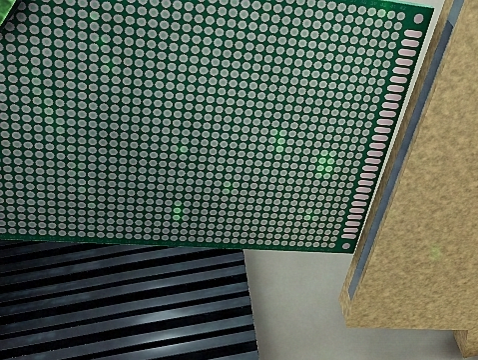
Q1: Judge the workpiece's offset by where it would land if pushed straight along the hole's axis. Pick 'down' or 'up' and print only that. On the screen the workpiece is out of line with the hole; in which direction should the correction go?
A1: down
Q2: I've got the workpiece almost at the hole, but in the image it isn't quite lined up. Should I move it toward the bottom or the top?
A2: bottom
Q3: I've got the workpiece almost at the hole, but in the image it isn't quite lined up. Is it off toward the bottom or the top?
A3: top
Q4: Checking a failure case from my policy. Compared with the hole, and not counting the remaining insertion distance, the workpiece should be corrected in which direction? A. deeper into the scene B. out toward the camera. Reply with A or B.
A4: B
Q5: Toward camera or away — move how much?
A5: 5 mm toward the camera.
